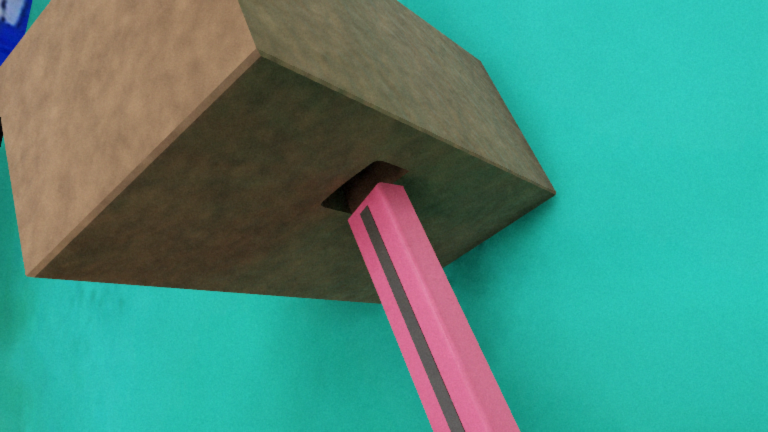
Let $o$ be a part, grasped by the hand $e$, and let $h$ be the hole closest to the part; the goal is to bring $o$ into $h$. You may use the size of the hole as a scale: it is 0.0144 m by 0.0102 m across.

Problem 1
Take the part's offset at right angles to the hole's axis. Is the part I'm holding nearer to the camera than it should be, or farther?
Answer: It's farther than it should be.
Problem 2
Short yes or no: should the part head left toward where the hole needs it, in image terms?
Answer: Yes
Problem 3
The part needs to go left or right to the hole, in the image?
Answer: Left
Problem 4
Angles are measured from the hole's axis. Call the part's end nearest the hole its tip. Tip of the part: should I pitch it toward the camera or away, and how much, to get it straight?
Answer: Toward, 8°
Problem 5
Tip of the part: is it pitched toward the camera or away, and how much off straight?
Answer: Away, 8°
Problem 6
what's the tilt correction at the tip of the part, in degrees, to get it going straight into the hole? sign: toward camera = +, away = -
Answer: +8°
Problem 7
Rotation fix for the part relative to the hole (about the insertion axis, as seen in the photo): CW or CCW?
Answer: CW
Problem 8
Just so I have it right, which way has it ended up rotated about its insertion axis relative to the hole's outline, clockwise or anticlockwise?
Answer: Anticlockwise
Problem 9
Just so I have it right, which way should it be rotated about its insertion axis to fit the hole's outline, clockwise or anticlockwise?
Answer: Clockwise
